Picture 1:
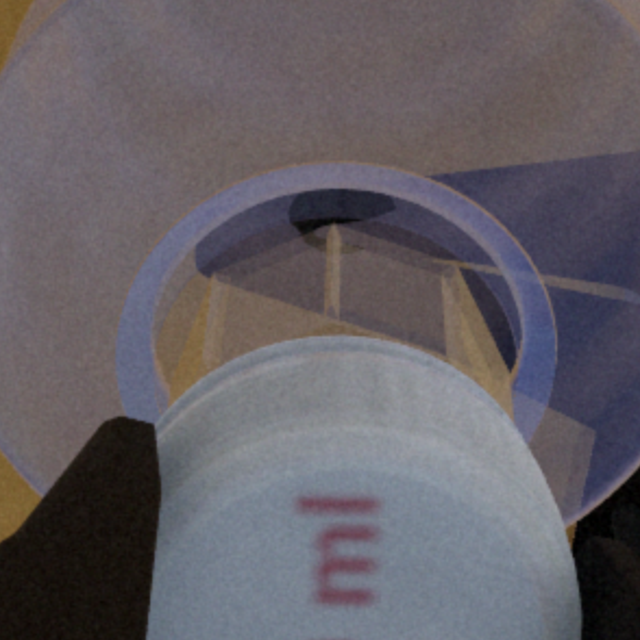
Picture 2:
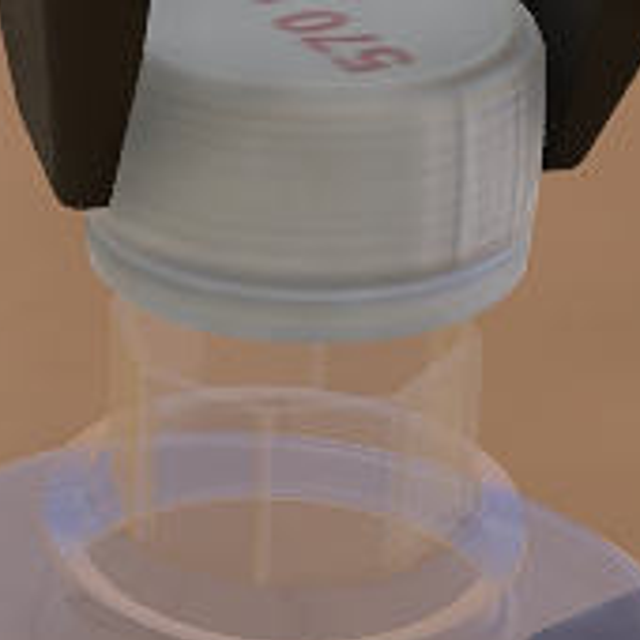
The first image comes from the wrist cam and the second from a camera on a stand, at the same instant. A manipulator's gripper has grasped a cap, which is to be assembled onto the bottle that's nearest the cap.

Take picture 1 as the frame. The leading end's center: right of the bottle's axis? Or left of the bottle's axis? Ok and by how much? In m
0.0003 m left
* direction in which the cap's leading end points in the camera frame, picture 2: [-0.03, 0.87, 0.48]
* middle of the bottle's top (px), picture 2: (295,319)
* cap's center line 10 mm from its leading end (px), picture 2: (310,128)
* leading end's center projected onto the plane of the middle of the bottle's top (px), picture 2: (305,330)
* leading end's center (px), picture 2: (308,257)
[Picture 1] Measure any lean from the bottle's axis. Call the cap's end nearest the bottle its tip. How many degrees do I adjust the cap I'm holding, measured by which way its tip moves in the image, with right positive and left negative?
2.8°
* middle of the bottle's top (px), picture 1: (337,465)
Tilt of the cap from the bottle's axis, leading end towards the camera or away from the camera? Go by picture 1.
away
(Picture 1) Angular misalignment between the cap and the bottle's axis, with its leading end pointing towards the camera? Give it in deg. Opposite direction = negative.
-6.1
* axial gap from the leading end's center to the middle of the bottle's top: 0.0062 m
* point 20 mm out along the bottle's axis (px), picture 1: (335,614)
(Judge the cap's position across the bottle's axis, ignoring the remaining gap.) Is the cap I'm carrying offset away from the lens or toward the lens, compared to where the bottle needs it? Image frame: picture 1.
It's offset away from the lens.
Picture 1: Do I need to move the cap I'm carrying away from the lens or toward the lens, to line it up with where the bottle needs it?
I need to move it toward the lens.
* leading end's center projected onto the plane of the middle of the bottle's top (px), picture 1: (334,485)
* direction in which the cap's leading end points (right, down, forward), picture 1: [-0.08, -0.34, 0.94]
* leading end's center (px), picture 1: (333,528)
